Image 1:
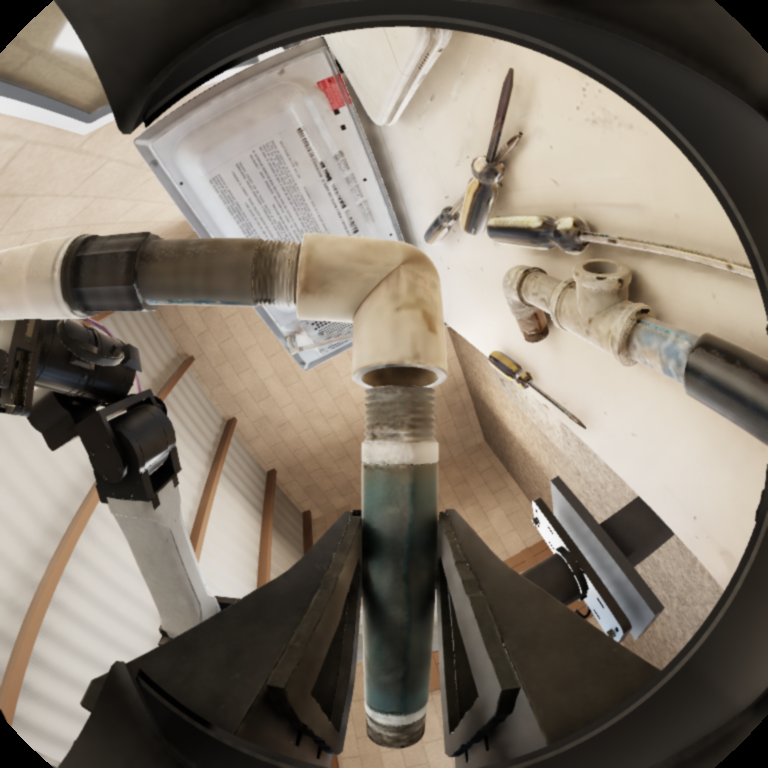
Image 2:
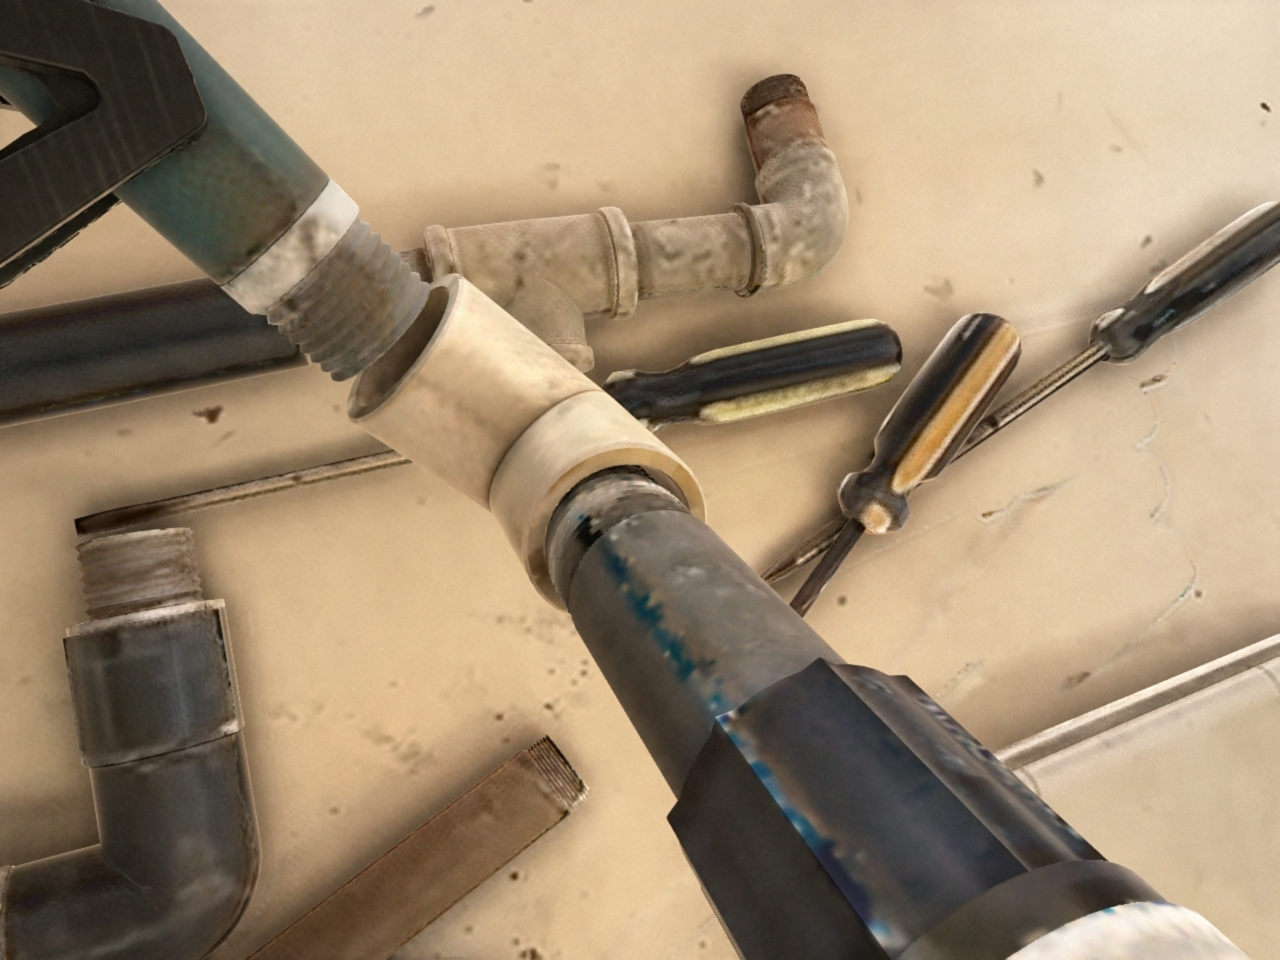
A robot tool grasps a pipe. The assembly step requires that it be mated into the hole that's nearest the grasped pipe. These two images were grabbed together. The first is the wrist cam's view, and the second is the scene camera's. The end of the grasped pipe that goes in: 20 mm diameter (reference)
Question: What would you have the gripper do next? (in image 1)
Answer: Tilt the pipe's back end 7° to the near side, pivoting on its leading end. Then push it straight in.
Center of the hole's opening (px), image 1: [399, 379]
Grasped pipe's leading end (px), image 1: [400, 390]
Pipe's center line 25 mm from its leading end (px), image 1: [399, 479]
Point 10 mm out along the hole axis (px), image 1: [400, 413]
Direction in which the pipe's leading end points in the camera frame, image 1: [0.00, -0.99, 0.15]
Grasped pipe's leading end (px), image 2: [381, 332]
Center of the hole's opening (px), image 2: [401, 344]
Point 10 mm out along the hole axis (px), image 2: [345, 303]
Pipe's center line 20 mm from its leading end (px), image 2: [273, 230]
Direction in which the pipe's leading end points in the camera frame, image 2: [0.60, 0.62, 0.51]
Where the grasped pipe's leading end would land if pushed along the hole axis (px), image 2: [400, 346]
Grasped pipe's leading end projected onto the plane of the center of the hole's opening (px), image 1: [399, 378]
